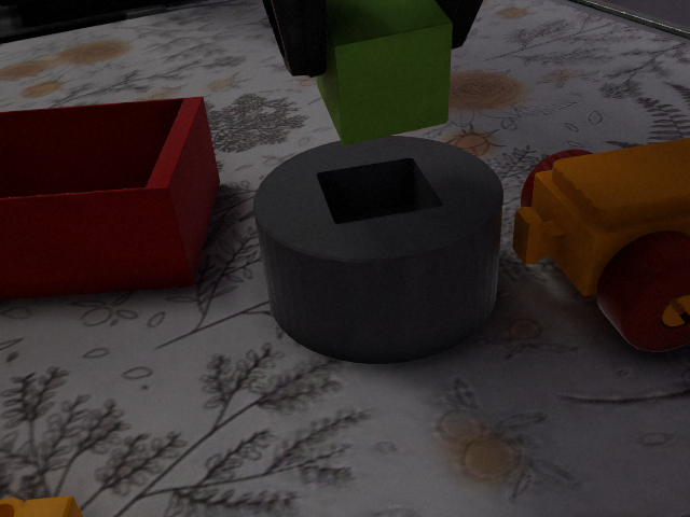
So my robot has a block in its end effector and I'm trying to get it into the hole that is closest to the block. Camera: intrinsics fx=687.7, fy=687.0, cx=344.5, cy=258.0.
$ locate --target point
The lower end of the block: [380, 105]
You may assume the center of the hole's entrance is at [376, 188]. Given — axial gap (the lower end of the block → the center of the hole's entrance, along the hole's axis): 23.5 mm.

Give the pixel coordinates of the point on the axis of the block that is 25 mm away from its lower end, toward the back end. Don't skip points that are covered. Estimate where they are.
[376, 5]
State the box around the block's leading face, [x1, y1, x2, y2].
[317, 68, 449, 148]
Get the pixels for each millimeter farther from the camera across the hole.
1.9
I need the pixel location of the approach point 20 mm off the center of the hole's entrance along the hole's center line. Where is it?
[373, 116]
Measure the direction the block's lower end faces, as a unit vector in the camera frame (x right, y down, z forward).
[0.07, 0.68, 0.73]
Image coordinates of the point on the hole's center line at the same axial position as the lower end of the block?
[372, 102]
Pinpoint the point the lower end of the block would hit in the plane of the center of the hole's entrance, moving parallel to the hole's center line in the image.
[384, 192]
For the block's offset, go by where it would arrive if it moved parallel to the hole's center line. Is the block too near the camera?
Yes
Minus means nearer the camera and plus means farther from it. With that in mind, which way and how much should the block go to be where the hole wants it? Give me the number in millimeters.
+2 mm
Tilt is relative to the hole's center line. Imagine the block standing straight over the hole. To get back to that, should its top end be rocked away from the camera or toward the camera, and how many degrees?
Away from the camera, 12 degrees.
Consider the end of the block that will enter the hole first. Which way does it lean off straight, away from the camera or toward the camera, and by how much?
Away from the camera, 12°
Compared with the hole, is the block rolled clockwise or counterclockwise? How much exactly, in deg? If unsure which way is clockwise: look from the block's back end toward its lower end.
Counterclockwise, 2 deg
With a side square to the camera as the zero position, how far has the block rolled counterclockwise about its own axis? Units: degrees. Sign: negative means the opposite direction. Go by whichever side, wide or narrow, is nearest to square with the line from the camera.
+16
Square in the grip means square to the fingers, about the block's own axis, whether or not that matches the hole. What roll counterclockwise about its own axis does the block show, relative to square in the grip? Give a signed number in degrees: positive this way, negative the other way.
+1
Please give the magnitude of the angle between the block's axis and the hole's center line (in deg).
12 deg
